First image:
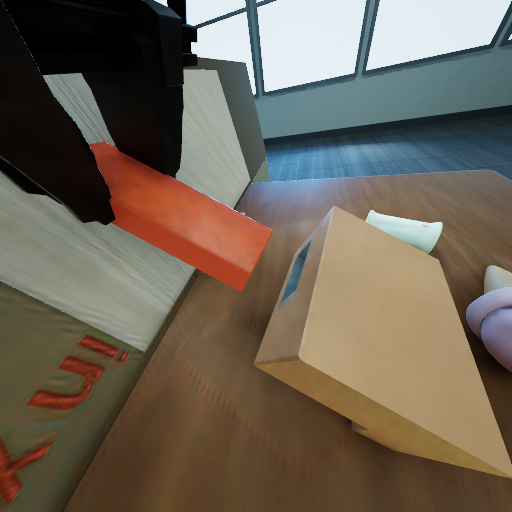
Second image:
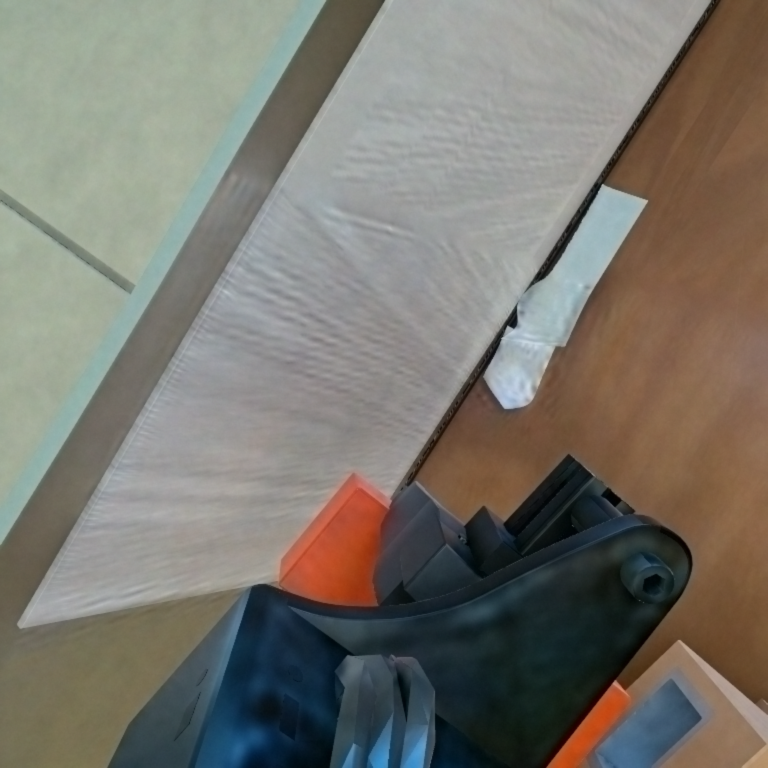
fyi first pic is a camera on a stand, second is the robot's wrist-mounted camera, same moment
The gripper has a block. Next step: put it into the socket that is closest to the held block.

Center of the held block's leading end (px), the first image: (258, 259)
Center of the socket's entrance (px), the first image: (296, 269)
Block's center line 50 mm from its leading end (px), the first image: (154, 204)
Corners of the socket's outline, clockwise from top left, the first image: (311, 239), (295, 289), (280, 302), (297, 256)
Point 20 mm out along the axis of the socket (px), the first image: (258, 249)
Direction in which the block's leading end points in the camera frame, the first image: [0.88, 0.47, -0.01]
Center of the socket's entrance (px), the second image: (645, 735)
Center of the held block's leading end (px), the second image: (583, 726)
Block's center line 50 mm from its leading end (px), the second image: (437, 615)
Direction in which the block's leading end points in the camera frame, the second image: [0.76, 0.63, 0.17]
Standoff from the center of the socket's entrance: 17.5 mm
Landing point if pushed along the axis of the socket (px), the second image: (630, 763)
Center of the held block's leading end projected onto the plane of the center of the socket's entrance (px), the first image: (295, 279)
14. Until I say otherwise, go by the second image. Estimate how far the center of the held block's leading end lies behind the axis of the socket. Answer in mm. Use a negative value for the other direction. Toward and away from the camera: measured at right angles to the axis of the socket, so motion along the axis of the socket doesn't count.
-0.5
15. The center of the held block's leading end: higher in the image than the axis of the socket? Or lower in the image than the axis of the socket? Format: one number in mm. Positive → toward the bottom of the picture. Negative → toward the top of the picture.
+7.9
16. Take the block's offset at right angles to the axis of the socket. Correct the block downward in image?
No
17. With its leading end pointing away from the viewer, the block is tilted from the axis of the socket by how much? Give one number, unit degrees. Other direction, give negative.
0
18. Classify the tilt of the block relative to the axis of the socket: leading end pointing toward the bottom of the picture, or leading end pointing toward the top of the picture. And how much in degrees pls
Up, 1 degree
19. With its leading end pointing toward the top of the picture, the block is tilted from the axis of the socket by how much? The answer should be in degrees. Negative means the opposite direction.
+1
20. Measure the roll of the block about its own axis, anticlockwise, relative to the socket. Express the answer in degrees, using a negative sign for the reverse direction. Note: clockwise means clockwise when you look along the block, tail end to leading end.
+7
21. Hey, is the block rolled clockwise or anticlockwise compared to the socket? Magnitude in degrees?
Anticlockwise, 7 degrees
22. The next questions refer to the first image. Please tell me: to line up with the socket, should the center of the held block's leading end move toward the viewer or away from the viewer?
Away
